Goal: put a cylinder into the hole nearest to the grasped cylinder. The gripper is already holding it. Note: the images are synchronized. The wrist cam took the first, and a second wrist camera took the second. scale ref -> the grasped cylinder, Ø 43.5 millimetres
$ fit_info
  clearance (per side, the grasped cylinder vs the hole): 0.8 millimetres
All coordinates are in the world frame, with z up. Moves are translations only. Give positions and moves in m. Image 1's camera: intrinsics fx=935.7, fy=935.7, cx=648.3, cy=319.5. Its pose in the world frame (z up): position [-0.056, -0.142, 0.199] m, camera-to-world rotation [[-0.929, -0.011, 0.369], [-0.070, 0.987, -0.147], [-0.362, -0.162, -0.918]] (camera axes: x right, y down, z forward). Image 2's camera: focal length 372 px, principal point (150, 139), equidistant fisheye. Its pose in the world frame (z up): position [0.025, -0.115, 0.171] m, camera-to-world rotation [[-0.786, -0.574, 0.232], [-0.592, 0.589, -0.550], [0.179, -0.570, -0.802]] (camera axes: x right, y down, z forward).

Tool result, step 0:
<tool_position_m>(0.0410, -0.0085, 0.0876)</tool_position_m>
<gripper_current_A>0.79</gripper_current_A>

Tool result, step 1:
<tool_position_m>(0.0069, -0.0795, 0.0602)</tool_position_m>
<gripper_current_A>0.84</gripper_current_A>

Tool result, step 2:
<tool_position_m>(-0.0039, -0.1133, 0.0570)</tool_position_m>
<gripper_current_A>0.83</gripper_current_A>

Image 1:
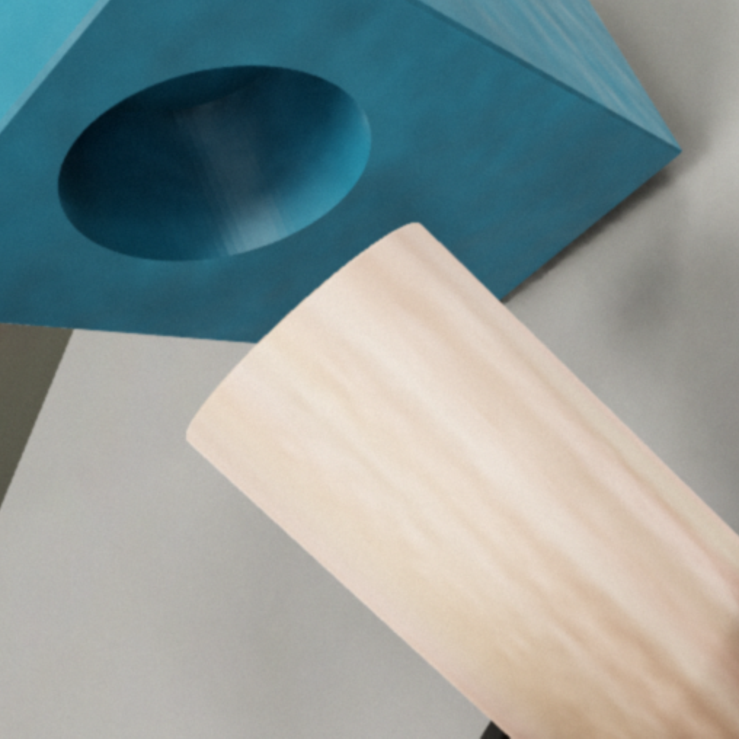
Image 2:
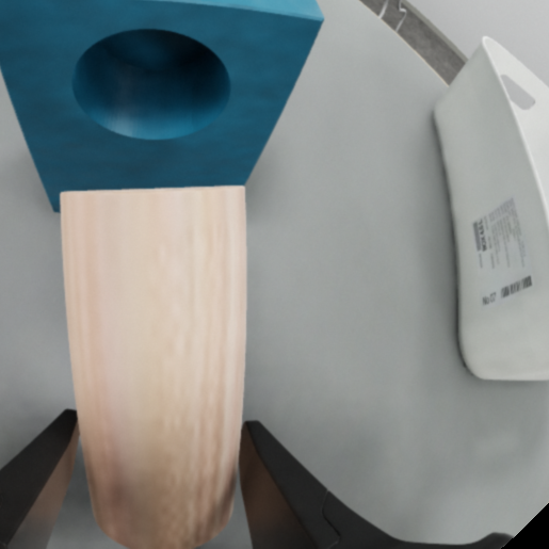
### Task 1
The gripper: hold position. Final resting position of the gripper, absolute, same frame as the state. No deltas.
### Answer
(-0.0039, -0.1133, 0.0570)
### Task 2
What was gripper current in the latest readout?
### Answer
0.83 A
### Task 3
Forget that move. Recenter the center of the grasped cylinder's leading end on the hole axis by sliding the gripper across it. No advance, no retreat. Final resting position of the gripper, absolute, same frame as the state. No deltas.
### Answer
(-0.0022, -0.1121, 0.0580)
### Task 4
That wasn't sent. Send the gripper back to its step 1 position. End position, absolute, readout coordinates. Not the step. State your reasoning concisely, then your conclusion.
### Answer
Now at (-0.0039, -0.1133, 0.0570)
Move by (0.0108, 0.0338, 0.0032)
x: -0.0039 + 0.0108 = 0.0069
y: -0.1133 + 0.0338 = -0.0795
z: 0.0570 + 0.0032 = 0.0602
Final answer: (0.0069, -0.0795, 0.0602)
